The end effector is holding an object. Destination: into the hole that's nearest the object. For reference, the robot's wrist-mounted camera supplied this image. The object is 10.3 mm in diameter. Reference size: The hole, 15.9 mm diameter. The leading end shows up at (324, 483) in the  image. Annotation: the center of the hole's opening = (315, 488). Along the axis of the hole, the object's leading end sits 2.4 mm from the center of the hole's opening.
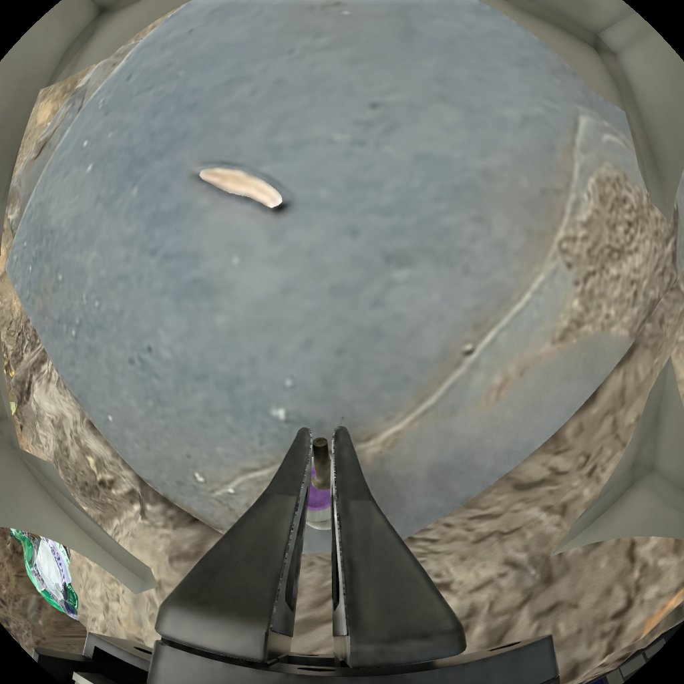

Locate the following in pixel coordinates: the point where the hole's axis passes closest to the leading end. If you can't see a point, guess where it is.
(315, 487)

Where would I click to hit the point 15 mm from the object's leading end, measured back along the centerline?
(321, 455)

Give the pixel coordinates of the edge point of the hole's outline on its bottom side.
(315, 507)

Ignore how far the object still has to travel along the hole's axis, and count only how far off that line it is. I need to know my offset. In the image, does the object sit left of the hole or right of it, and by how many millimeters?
Right of it, 3.7 mm

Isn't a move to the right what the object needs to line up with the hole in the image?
No

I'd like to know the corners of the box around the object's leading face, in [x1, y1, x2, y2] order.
[311, 474, 337, 492]

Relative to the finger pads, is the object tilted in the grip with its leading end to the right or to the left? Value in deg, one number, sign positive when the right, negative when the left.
6

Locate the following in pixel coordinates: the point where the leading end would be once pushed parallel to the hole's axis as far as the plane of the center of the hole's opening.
(325, 484)

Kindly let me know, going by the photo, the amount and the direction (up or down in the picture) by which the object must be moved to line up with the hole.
Down, 1.6 mm

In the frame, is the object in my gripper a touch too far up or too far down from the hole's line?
up

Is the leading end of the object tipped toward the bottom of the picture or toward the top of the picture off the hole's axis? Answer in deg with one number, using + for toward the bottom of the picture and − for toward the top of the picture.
29

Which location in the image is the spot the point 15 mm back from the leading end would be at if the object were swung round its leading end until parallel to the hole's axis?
(320, 473)

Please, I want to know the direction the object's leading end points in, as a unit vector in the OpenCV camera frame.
[0.04, 0.94, 0.35]
